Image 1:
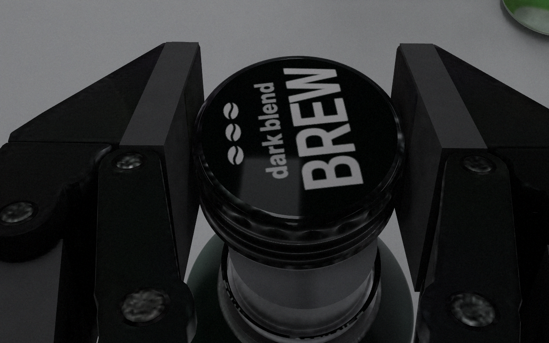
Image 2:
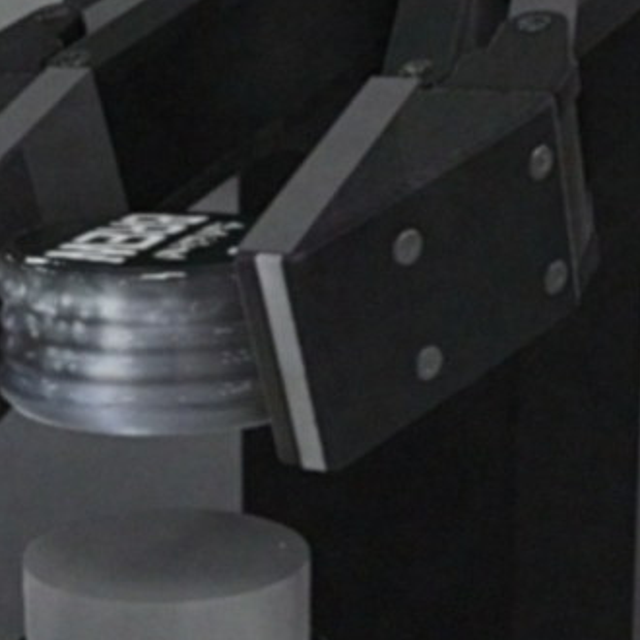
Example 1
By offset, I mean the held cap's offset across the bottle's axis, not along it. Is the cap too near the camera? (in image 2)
Yes
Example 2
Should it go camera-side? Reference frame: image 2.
No.
